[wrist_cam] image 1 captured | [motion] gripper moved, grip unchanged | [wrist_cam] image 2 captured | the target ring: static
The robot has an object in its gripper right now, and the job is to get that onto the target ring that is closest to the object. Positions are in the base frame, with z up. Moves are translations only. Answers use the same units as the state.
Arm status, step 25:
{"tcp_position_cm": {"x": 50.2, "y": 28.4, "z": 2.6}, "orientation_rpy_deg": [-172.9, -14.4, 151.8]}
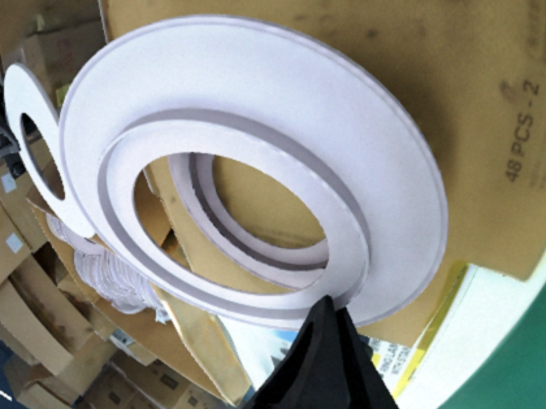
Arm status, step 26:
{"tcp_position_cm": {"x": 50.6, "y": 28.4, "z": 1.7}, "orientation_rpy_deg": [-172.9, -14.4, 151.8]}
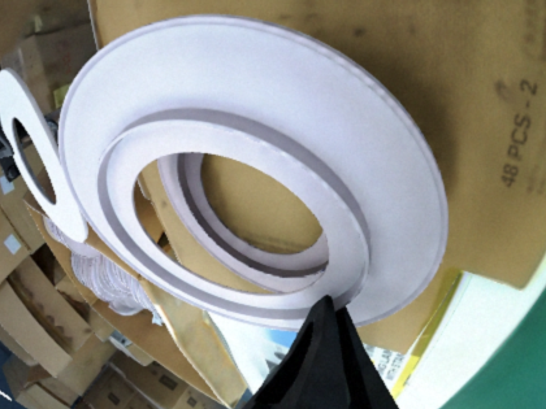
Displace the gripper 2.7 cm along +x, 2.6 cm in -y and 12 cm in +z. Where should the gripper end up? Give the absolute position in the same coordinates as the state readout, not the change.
{"x": 53.3, "y": 25.8, "z": 13.7}
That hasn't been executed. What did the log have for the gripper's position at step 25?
{"x": 50.2, "y": 28.4, "z": 2.6}
